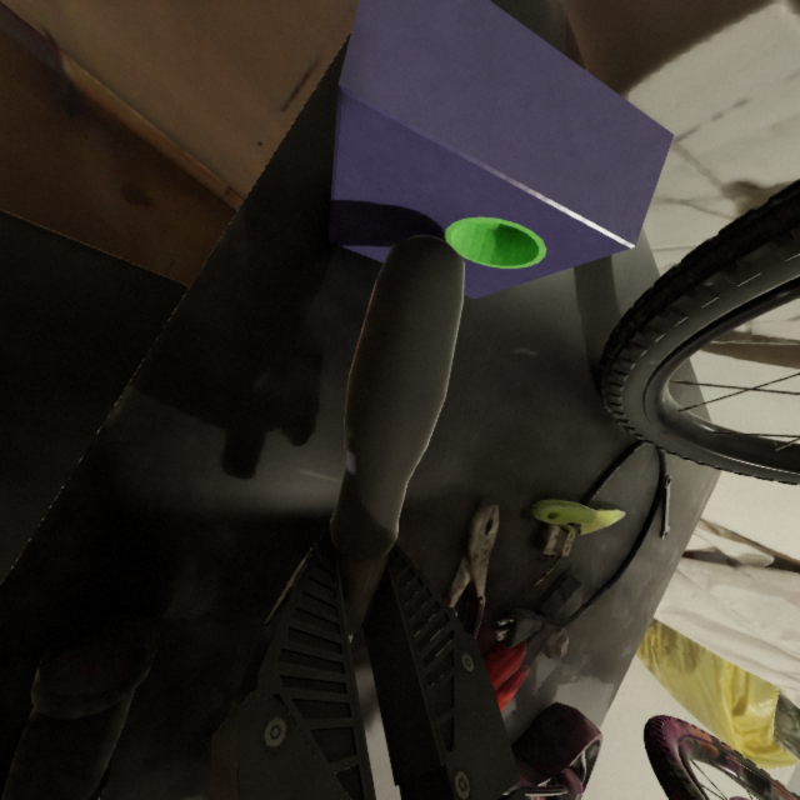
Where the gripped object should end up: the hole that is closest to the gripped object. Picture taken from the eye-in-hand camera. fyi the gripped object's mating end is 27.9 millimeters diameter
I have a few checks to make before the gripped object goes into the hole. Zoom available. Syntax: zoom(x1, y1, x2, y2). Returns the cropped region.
zoom(210, 160, 620, 570)
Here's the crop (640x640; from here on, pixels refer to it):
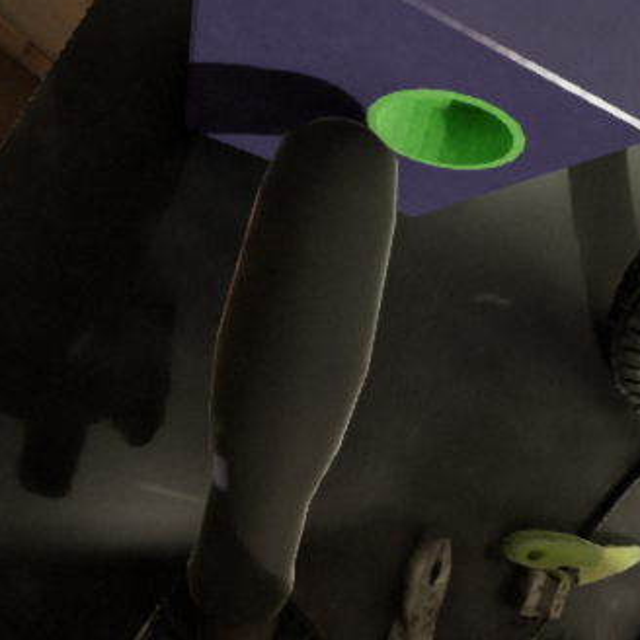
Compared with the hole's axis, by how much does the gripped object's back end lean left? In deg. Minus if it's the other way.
-1
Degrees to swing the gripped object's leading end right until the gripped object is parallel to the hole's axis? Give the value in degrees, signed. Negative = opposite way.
1
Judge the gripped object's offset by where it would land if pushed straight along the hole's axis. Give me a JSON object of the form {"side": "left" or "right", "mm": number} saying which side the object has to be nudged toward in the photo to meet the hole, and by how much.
{"side": "right", "mm": 19.5}
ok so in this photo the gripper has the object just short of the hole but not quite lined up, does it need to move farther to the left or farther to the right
farther to the right
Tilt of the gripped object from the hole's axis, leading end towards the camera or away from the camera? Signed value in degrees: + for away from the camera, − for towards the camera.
0
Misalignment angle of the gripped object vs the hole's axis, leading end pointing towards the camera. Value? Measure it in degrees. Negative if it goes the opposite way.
0
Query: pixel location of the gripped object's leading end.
[346, 131]
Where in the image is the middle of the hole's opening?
[442, 134]
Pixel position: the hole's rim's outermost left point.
[375, 117]
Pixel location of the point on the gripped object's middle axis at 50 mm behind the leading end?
[286, 360]
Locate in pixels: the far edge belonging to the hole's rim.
[428, 160]
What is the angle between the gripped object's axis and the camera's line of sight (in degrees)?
68 degrees
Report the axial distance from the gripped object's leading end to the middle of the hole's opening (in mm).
5.0 mm
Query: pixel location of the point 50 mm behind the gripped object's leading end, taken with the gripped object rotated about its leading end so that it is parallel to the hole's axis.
[280, 358]
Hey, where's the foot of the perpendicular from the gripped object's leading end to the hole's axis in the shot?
[434, 158]
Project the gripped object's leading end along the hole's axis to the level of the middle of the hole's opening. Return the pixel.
[353, 108]
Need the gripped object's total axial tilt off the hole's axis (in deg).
1 degree
